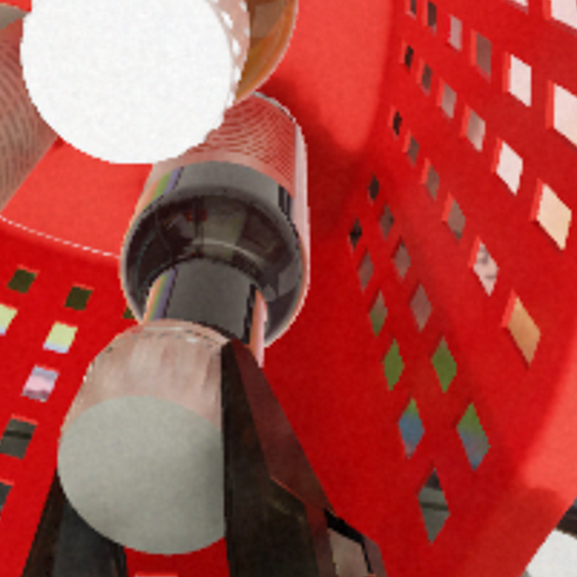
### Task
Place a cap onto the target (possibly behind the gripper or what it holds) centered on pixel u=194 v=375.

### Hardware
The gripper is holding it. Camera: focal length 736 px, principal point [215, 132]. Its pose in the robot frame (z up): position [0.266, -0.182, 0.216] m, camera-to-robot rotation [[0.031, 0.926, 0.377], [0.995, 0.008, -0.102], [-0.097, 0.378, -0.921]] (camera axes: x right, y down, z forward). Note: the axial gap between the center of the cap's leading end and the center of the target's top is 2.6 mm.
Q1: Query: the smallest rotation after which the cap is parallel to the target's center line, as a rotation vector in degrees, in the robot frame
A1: [-3, 5, 0]
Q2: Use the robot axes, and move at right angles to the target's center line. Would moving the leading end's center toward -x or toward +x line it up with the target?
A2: -x
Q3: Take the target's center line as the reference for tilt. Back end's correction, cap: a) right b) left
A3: a
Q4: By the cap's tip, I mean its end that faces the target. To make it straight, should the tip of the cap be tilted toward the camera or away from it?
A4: The tip should be tilted 4.1° toward the camera.
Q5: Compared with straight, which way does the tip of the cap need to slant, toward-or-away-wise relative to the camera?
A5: Toward the camera
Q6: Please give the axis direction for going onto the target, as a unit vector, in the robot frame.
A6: [0.00, 0.00, -1.00]
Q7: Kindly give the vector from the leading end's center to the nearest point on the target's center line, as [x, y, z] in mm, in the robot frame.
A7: [-2.0, 3.0, 0.0]
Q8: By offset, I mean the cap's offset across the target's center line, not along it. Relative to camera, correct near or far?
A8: Near
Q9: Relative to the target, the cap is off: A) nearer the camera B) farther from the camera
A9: B
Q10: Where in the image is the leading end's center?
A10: [177, 393]
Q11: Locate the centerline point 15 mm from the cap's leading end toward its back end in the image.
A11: [158, 451]
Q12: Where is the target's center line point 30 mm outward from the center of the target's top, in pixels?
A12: [169, 514]
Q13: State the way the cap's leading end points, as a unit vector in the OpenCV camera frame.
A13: [0.16, -0.30, 0.94]
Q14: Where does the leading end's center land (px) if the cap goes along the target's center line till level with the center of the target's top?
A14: [179, 383]
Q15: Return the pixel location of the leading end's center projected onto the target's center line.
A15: [193, 385]
